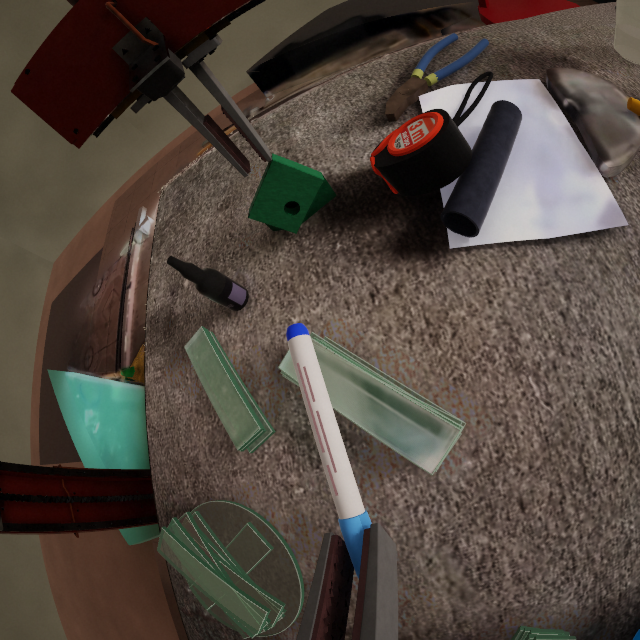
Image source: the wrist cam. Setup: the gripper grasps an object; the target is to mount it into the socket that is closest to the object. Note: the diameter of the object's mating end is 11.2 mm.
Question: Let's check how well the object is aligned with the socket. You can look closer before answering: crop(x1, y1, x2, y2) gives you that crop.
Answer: crop(100, 120, 410, 430)
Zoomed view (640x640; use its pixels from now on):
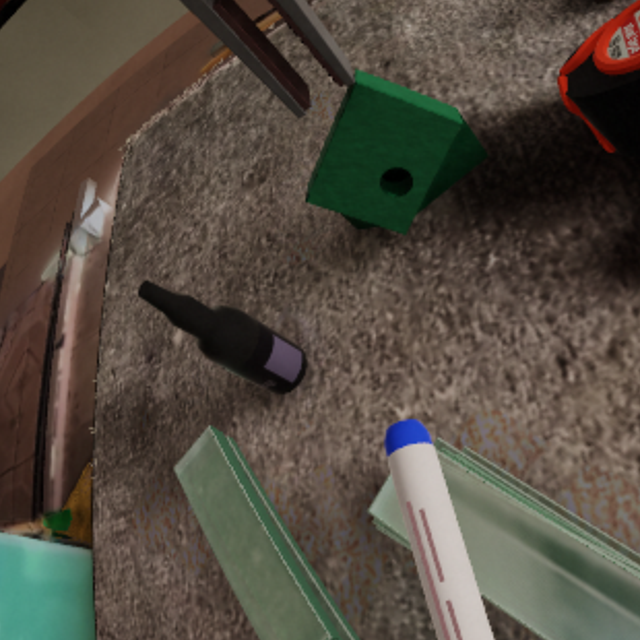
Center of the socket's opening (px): (396, 182)
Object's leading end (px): (401, 421)
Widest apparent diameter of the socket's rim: 33 px
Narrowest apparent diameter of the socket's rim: 29 px
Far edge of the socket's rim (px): (397, 197)
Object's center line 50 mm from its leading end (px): (461, 626)
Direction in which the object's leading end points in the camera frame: [-0.28, -0.86, 0.42]
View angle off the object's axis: 65°
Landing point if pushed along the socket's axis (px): (380, 176)
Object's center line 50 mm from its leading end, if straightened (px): (421, 607)
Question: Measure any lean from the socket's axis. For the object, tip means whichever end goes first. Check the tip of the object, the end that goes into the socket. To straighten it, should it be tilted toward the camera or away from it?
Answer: Away from it
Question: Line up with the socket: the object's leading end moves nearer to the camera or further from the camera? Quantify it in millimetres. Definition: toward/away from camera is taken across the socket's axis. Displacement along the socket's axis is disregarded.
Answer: Further, 3.5 mm
